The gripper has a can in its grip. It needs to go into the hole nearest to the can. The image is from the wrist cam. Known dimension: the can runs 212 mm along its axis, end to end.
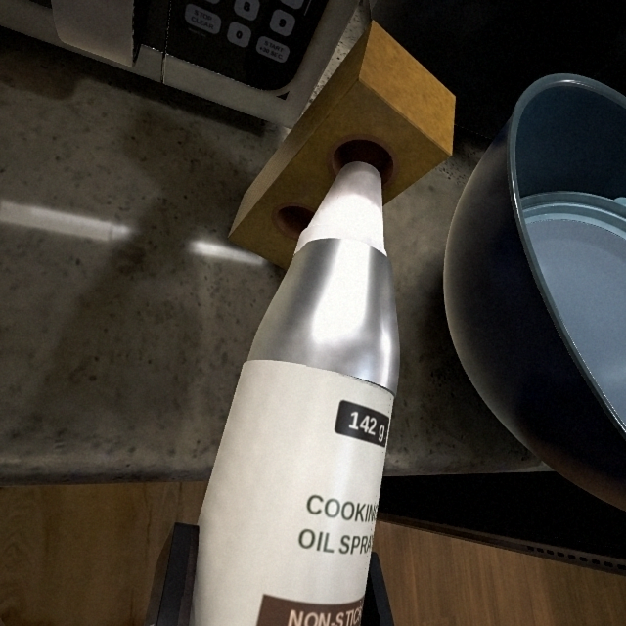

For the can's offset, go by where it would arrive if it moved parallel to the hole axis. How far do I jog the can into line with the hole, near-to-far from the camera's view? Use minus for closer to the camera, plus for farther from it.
+2 mm

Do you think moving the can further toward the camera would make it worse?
Yes

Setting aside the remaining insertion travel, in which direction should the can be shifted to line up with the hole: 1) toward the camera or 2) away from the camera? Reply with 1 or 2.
2

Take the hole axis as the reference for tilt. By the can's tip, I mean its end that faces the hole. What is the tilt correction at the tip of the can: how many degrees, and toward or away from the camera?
6.7° away from the camera
